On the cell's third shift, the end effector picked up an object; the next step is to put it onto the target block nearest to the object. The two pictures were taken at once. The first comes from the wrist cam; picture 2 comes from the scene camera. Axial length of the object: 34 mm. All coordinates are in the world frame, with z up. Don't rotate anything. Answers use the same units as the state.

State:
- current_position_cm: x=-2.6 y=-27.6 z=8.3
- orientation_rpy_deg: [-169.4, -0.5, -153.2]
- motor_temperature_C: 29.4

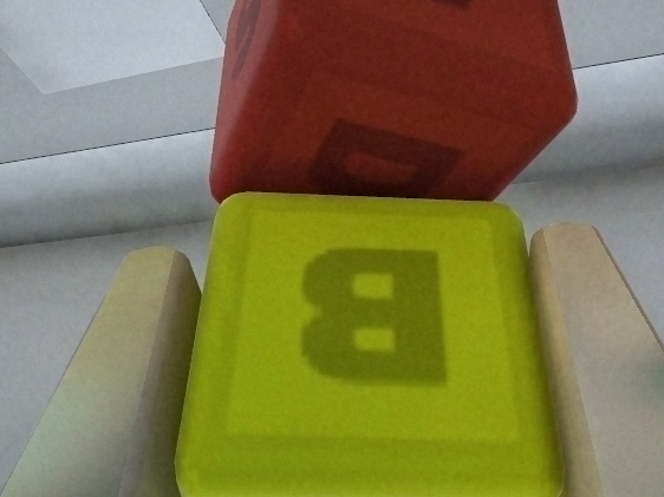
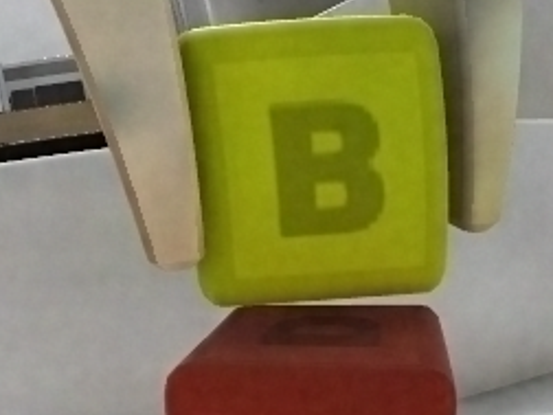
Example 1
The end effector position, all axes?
x=-2.6 y=-27.6 z=8.3
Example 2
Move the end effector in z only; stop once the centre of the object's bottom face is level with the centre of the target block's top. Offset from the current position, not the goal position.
x=0.0 y=0.0 z=-0.5
